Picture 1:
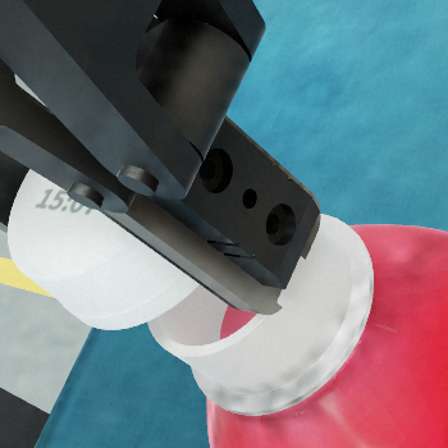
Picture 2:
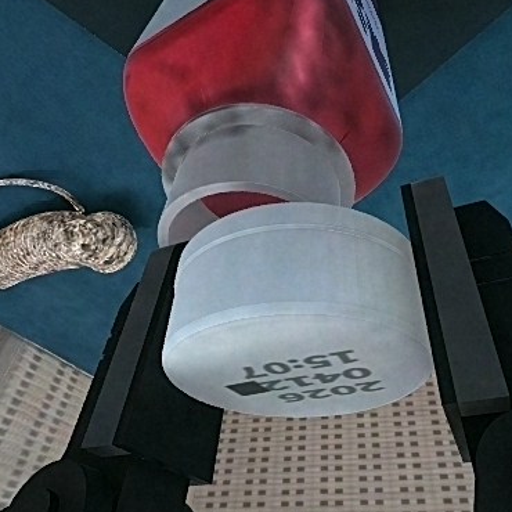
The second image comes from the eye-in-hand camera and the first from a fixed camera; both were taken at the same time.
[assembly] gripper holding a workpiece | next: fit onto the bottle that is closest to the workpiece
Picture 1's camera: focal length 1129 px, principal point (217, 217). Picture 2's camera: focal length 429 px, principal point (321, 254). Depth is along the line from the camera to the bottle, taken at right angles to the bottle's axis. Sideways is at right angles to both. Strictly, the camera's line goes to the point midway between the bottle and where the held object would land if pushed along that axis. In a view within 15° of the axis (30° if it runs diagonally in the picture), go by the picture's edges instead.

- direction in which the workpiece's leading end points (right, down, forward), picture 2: [-0.02, -0.80, 0.60]
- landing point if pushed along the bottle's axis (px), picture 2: (303, 246)
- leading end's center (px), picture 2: (301, 283)
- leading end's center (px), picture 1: (154, 230)
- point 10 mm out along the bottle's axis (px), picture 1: (182, 238)
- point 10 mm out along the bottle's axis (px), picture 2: (244, 297)
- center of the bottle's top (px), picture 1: (218, 266)

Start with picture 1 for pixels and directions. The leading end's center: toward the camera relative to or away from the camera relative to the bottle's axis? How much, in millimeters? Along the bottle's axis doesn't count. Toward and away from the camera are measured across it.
away, 10 mm

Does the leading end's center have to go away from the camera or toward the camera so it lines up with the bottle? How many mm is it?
toward, 10 mm
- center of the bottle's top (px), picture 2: (251, 252)
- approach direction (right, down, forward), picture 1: [0.61, 0.49, 0.63]
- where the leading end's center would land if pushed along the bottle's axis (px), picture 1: (184, 252)

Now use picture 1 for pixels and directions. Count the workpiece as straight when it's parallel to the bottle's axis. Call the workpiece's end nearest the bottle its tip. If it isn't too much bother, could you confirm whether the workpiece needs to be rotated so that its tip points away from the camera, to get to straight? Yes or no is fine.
Yes

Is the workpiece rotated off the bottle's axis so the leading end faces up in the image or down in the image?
down

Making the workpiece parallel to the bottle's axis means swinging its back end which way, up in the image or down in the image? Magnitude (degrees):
down, 4°
